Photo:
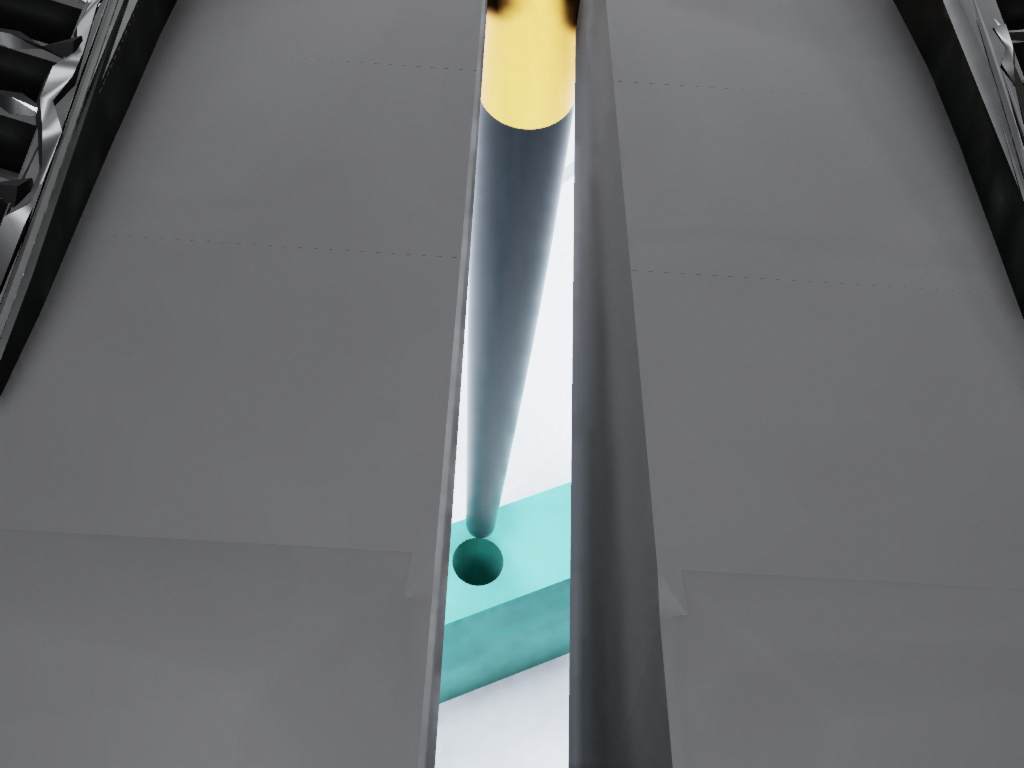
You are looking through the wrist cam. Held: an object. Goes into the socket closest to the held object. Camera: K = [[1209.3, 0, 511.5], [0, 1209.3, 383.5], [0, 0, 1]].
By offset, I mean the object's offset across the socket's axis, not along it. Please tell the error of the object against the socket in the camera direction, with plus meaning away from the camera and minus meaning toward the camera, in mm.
+4.4 mm

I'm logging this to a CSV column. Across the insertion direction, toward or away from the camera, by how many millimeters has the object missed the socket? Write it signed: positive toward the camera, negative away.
-4.4

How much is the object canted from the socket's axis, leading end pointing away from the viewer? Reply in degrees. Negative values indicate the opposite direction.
6

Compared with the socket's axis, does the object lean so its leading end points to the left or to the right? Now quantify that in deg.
0 degrees

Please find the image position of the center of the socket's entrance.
[477, 561]

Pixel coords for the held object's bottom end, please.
[480, 528]

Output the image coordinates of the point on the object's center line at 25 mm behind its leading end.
[486, 473]

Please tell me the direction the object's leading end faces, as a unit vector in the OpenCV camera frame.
[-0.06, 0.41, 0.91]

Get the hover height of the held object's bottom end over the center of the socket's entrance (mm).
3.0

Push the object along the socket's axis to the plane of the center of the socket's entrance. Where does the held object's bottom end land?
[479, 535]

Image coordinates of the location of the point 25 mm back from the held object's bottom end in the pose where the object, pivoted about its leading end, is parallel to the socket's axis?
[488, 456]
